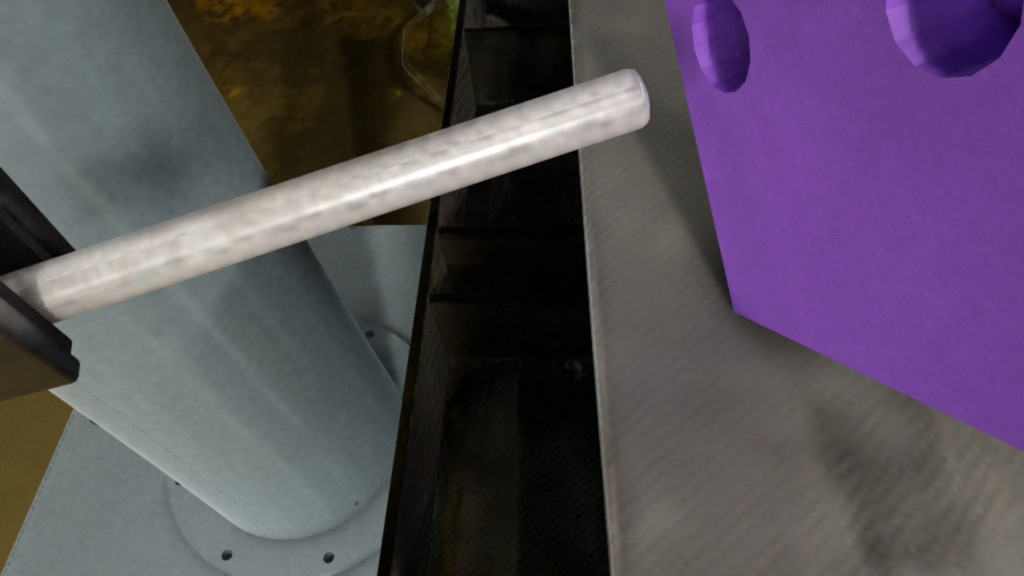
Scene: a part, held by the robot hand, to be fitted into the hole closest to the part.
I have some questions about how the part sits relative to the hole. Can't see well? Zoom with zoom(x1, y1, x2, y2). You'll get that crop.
zoom(410, 0, 870, 460)
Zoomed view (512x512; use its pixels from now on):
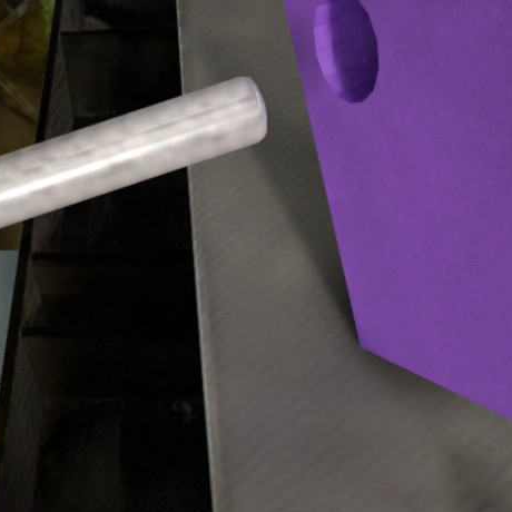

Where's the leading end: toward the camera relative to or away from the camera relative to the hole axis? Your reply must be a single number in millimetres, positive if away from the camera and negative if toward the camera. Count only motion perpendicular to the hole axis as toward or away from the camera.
3.7

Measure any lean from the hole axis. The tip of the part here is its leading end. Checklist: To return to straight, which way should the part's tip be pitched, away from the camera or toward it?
The tip should be pitched 8.5° away from the camera.

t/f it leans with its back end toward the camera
false
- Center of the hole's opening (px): [344, 47]
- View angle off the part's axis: 74.0°
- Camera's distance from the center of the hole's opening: 10.9 cm
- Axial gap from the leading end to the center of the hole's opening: 12.3 mm
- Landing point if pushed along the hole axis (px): [337, 78]
